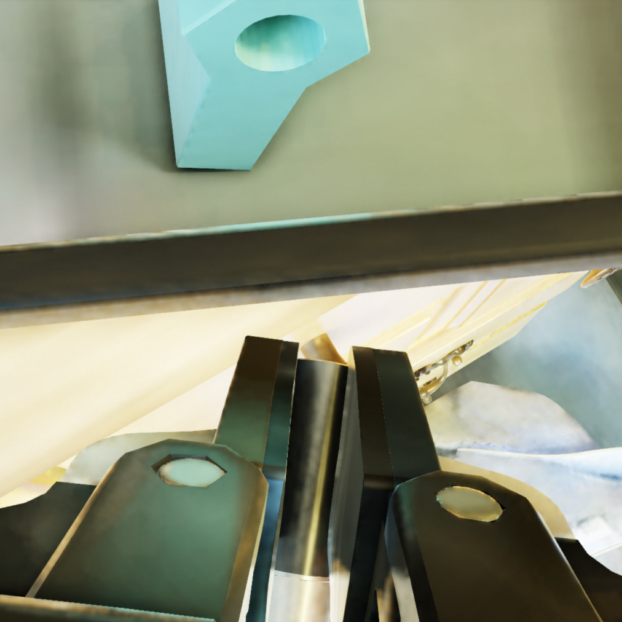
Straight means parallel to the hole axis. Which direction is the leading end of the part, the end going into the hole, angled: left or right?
right

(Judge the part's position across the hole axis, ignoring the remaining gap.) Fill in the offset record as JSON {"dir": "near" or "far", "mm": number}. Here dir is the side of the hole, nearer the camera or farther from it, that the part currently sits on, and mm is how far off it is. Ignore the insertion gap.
{"dir": "far", "mm": 3.9}

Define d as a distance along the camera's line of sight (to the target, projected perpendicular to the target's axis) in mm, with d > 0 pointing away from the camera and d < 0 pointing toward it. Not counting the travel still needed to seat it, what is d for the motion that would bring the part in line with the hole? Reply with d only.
-3.9

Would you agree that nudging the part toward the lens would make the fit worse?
No
